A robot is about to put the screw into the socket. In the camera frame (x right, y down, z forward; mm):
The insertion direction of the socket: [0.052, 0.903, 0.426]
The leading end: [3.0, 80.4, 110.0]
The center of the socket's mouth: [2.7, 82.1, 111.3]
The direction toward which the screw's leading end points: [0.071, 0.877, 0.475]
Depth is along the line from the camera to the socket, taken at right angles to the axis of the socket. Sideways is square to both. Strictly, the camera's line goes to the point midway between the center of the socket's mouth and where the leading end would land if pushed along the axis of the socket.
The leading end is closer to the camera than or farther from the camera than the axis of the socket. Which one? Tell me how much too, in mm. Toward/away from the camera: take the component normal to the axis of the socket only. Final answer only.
0.5 mm closer
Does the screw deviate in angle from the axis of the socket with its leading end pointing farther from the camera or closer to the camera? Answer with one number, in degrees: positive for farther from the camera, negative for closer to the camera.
3
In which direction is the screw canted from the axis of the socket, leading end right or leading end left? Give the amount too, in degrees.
1° right
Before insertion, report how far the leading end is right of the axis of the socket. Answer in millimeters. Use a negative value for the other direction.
0.5
